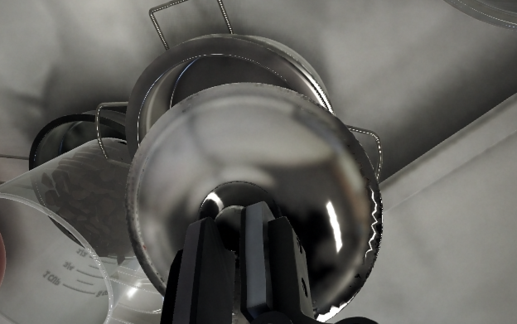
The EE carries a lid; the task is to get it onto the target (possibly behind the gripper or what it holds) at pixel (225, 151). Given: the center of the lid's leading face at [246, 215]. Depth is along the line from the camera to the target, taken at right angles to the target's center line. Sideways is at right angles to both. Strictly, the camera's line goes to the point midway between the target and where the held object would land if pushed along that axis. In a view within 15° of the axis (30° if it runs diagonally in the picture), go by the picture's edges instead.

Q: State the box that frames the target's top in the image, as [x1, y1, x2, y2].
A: [124, 38, 339, 244]
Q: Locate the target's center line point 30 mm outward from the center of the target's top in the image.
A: [200, 184]
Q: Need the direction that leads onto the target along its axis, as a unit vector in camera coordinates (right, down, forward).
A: [0.25, -0.42, 0.87]
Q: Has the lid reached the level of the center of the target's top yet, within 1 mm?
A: no
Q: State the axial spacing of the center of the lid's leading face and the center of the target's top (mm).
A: 38.0
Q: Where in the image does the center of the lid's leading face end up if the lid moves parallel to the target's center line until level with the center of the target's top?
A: [270, 168]
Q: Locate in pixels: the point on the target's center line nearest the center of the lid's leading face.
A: [192, 195]
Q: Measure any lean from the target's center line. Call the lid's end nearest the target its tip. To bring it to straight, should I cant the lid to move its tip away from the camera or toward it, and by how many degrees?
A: Tip toward the camera, 16.6°
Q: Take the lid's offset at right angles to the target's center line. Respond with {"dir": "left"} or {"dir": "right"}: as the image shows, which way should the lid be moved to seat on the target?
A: {"dir": "left"}
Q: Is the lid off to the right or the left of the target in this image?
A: The right
